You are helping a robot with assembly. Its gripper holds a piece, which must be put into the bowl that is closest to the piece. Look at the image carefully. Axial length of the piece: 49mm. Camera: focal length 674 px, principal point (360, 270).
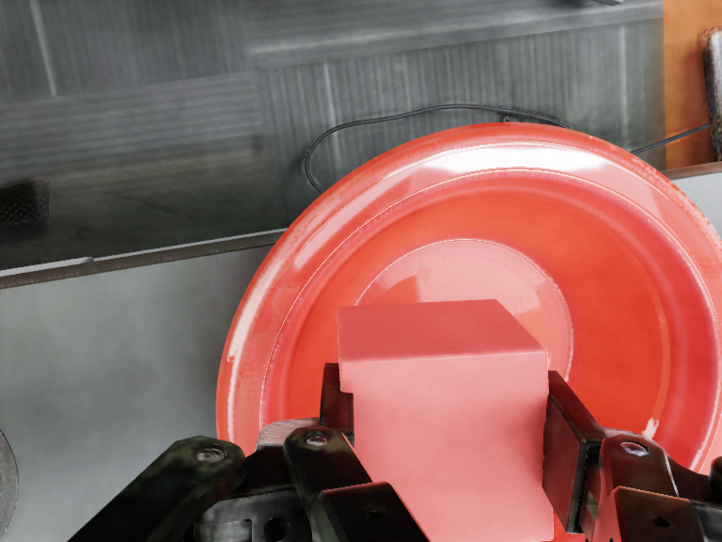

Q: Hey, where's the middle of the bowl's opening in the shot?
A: (502, 411)
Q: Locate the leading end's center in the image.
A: (421, 378)
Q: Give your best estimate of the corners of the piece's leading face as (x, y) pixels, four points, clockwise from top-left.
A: (336, 305), (501, 297), (502, 448), (343, 456)
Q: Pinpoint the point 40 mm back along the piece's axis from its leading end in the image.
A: (443, 432)
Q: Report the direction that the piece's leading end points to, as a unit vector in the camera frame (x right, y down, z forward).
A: [-0.04, -0.16, 0.99]
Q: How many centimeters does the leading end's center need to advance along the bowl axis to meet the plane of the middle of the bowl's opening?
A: 0.71 cm
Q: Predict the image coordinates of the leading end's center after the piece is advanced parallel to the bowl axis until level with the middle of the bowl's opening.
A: (416, 369)
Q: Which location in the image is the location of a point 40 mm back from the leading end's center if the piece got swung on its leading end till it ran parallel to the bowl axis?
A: (459, 443)
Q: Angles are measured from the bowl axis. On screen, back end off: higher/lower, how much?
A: Higher, 4°
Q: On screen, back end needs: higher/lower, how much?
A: Lower, 4°
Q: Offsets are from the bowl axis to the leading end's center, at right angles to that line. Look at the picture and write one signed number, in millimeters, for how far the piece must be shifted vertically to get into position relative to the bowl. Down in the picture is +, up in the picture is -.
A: +15.7 mm
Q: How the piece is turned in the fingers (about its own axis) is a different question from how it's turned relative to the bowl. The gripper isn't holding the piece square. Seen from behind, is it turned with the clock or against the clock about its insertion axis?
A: It's turned against the clock.
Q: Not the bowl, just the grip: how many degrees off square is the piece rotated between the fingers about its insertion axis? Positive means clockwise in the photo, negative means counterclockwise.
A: -5°
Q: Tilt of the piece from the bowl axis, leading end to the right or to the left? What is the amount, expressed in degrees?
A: Right, 6°
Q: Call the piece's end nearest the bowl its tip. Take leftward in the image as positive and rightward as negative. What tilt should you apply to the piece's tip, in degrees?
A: 6°
